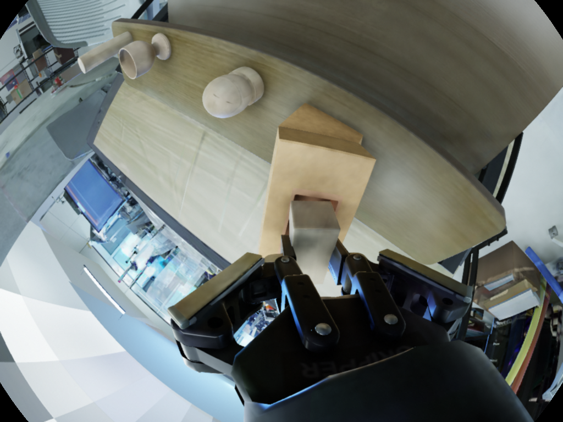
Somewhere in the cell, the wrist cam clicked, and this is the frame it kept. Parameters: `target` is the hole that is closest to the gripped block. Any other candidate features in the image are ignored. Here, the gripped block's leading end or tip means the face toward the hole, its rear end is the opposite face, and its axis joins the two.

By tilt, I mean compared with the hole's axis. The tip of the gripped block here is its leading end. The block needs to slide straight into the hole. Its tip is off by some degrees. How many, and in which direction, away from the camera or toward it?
5 degrees, toward the camera.
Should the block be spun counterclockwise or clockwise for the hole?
Clockwise
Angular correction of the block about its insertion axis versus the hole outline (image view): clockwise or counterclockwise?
clockwise
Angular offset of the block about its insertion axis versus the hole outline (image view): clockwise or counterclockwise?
counterclockwise
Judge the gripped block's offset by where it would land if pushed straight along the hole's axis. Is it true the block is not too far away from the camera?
Yes
